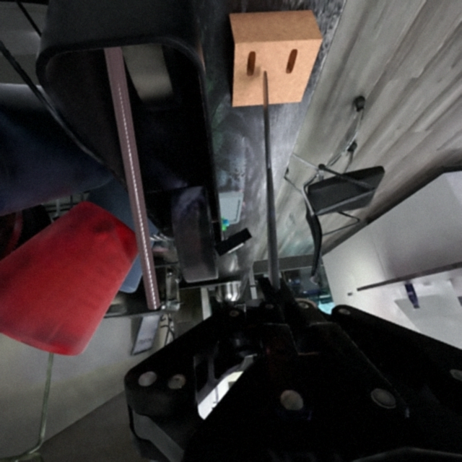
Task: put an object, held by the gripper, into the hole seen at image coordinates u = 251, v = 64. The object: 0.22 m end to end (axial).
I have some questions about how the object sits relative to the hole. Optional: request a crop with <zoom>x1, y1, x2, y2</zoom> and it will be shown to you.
<zoom>220, 40, 320, 140</zoom>
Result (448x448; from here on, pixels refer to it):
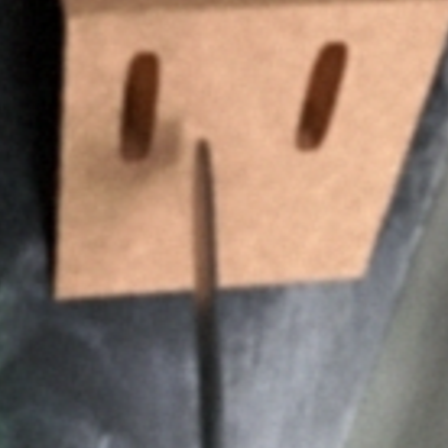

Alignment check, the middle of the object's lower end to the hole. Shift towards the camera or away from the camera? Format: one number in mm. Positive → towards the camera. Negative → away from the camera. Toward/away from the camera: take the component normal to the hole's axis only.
9

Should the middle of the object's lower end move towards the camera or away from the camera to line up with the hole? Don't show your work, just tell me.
towards

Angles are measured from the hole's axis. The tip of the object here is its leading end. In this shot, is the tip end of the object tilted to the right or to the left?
It's tilted to the right.

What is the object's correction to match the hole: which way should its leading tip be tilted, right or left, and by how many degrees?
Left, 8 degrees

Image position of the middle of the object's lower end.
(199, 151)

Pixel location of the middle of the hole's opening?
(139, 110)

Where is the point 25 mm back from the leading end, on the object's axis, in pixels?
(204, 245)

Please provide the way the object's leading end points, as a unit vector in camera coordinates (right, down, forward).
[0.01, -0.94, 0.34]

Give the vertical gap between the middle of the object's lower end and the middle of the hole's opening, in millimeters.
6

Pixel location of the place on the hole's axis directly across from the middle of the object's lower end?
(143, 131)

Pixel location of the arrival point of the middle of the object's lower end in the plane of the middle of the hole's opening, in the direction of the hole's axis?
(194, 130)

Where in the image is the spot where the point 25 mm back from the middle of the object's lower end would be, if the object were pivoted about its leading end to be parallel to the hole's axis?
(222, 243)
